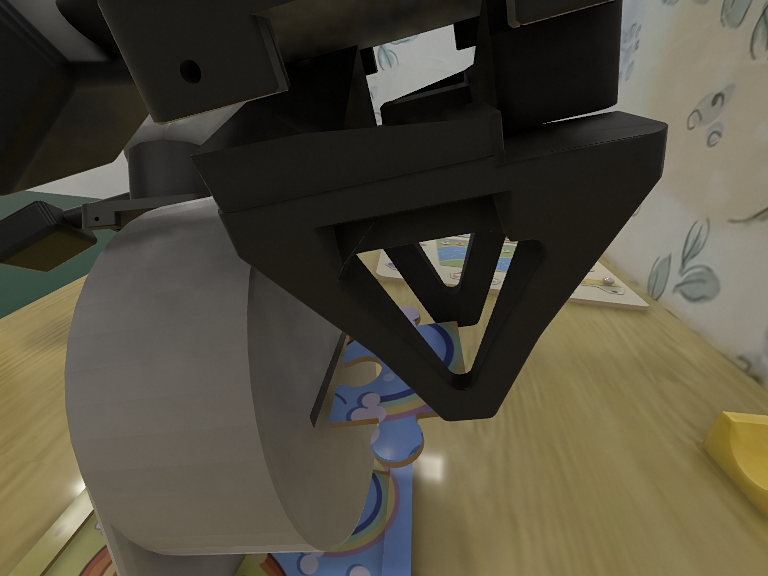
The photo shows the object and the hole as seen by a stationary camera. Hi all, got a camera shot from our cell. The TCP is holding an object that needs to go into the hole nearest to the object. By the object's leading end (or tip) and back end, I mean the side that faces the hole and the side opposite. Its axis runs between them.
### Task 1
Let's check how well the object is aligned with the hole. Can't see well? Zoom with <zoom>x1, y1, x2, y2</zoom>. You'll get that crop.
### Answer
<zoom>140, 136, 580, 576</zoom>
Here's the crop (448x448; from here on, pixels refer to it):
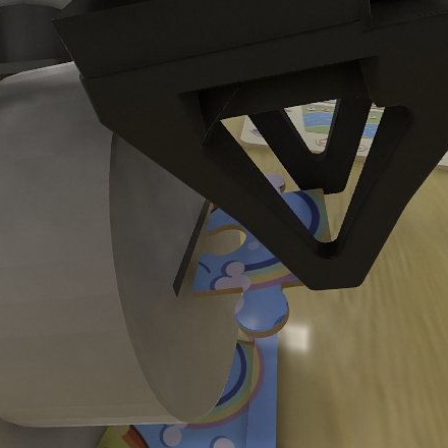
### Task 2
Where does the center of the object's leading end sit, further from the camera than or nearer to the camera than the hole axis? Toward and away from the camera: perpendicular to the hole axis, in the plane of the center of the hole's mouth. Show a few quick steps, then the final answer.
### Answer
Leading end at (204, 244), hole at (202, 217)
Gap along the axis ≈ 2.2 mm
Pushed straight in, it lands at (197, 245)
Its miss has a component of 6.8 px nearer to the camera
Scale that way ≈ 0.89 px/mm
Offset = 6.8 / 0.89 = 7.6 mm
Answer: nearer
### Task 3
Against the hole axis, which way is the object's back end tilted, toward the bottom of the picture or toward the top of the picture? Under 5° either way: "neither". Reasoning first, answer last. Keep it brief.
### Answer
Leading end at (204, 244)
30 mm back along its center line: (291, 232)
If it were straight, that would be at (291, 234)
The difference has a component of 2.1 px toward the top of the picture
At about 3.13 px/mm, that's 2.1 / 3.13 = 0.7 mm
Its back end leans asin(0.7 / 30) = 1° that way, so its leading end points toward the bottom of the picture
Answer: neither
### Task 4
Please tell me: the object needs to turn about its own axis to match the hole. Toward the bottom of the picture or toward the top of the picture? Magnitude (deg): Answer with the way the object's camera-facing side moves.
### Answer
up, 6°
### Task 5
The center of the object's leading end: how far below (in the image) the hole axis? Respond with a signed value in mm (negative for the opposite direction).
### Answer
9.5
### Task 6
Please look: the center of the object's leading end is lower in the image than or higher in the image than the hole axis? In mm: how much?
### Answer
lower, 9.5 mm
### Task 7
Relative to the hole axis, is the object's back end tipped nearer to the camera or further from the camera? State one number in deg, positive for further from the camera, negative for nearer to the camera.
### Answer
0
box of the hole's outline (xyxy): [172, 166, 220, 298]
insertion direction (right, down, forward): [-0.97, 0.14, 0.17]
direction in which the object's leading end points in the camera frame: [-0.97, 0.17, 0.17]
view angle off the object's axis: 72°
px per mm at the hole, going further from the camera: 0.8
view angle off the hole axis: 72°
